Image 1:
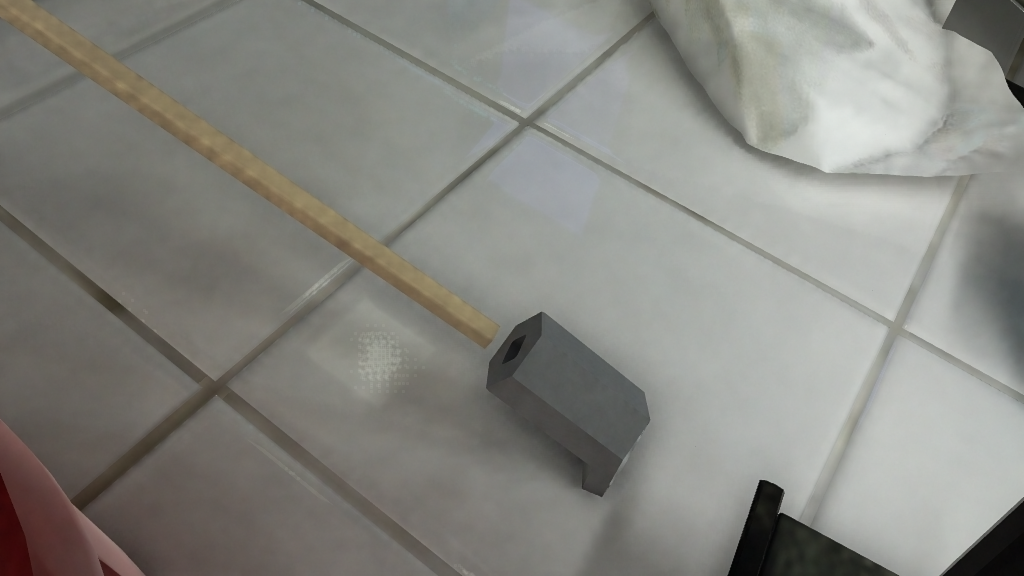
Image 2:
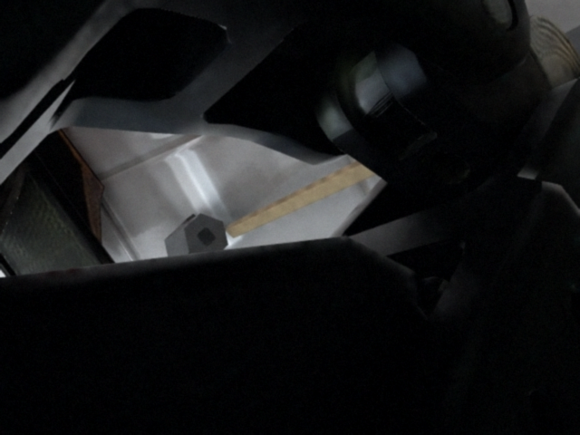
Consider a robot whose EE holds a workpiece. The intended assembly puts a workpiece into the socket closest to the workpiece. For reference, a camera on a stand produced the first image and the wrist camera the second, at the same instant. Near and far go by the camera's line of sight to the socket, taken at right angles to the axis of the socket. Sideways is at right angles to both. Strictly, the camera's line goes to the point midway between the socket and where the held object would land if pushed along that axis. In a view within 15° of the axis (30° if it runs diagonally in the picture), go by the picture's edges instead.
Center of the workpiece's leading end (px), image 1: (492, 337)
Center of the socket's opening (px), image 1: (514, 349)
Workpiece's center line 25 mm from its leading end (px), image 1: (381, 261)
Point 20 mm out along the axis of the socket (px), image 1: (425, 281)
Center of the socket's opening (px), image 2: (206, 236)
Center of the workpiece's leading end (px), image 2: (232, 230)
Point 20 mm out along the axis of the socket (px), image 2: (226, 226)
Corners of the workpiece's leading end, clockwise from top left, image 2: (230, 222), (239, 231), (233, 238), (224, 230)
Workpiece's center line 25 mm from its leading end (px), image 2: (270, 212)
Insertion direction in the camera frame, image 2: [-0.45, 0.19, 0.87]
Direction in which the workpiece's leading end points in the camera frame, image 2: [-0.57, 0.25, 0.78]
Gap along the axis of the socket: 1.8 mm
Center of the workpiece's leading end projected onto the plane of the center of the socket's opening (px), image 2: (230, 231)
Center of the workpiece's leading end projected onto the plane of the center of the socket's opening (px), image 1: (499, 342)
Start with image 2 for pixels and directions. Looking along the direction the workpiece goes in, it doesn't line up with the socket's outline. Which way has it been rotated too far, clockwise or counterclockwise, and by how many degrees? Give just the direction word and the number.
counterclockwise 8.7
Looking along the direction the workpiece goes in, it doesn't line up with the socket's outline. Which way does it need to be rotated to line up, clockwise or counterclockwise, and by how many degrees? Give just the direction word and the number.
clockwise 8.7
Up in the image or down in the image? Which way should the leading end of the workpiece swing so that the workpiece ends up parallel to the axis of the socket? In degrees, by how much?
0.1° up
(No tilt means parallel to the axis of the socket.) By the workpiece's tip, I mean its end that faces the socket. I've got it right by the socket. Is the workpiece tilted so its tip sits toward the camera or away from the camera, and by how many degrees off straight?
Tip toward the camera, 9.0°
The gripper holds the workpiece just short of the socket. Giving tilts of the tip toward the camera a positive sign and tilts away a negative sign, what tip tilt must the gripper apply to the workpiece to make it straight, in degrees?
-9.0°
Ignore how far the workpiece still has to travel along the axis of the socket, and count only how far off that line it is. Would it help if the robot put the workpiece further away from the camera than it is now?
No
